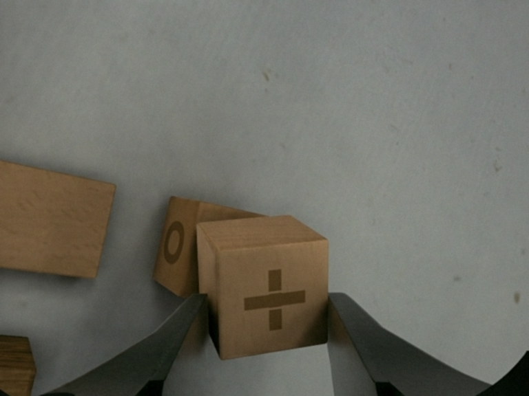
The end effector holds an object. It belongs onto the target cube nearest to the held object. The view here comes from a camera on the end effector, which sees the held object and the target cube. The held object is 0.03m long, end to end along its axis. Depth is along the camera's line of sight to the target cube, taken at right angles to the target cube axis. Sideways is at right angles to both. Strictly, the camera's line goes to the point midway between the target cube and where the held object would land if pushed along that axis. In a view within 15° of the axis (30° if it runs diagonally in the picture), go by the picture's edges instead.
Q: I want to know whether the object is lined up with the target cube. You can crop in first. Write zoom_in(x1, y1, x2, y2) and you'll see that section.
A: zoom_in(150, 186, 360, 396)
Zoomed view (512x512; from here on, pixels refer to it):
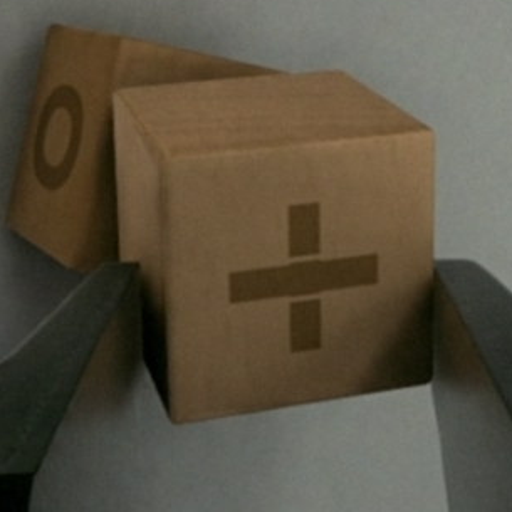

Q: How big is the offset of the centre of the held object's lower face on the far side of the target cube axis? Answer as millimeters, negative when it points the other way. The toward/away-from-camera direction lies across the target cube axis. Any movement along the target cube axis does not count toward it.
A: 2.4

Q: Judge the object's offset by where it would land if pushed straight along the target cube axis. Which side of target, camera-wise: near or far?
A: Far.

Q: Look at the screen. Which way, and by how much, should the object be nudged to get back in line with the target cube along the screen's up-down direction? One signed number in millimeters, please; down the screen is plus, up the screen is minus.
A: -0.9 mm

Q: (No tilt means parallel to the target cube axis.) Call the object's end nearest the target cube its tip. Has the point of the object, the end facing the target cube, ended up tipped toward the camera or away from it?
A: Away from it

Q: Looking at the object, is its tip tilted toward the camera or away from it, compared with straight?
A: away

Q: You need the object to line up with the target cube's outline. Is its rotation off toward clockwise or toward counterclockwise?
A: It's off toward counterclockwise.

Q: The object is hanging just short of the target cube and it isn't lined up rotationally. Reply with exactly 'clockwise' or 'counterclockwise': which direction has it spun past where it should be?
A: counterclockwise

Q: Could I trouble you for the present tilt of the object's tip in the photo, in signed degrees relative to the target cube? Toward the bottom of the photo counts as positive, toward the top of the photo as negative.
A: -11°
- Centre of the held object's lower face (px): (233, 190)
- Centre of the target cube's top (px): (202, 171)
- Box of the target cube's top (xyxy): [68, 33, 324, 298]
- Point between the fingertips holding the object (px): (279, 285)
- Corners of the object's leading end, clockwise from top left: (111, 87), (343, 67), (345, 285), (121, 315)
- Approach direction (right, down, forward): [-0.47, -0.06, 0.88]
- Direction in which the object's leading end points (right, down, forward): [-0.29, -0.19, 0.94]
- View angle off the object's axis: 23 deg
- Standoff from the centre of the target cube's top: 5.3 mm
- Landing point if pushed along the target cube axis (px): (215, 183)
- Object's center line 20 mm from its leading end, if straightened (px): (310, 220)
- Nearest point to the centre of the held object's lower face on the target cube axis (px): (220, 178)
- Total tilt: 13 deg
